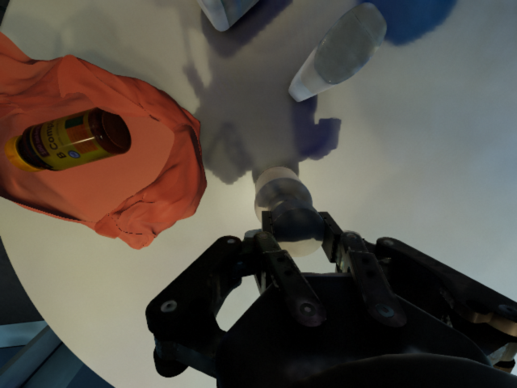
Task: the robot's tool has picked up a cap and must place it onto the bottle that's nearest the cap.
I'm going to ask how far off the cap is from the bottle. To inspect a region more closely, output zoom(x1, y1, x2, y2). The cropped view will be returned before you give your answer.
zoom(260, 170, 360, 270)
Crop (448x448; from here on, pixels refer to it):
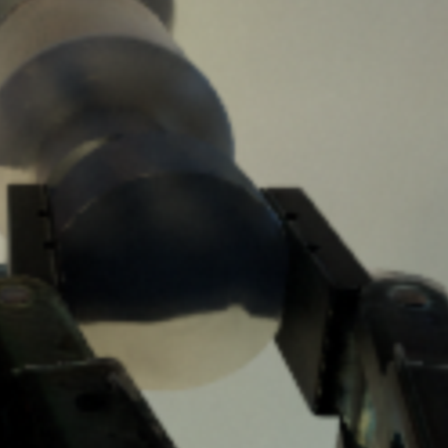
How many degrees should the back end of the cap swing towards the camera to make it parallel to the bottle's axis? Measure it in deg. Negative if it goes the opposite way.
1.0
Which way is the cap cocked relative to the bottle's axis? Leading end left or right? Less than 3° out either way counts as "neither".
neither
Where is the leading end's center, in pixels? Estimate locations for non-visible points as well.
(151, 233)
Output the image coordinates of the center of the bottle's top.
(119, 211)
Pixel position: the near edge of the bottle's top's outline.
(94, 138)
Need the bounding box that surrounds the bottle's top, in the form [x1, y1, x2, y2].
[38, 135, 200, 283]
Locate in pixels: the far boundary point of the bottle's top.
(142, 279)
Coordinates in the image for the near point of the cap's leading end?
(119, 137)
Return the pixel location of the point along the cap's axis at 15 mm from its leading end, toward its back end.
(166, 274)
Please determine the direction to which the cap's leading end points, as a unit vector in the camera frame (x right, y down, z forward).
[0.00, -0.33, 0.95]
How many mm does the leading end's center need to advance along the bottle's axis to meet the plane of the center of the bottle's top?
16.2 mm
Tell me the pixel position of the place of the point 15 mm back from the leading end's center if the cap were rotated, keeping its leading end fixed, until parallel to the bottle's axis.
(166, 273)
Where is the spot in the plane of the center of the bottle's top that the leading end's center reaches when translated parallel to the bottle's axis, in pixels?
(138, 196)
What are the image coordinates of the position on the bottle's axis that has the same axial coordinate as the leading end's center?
(130, 248)
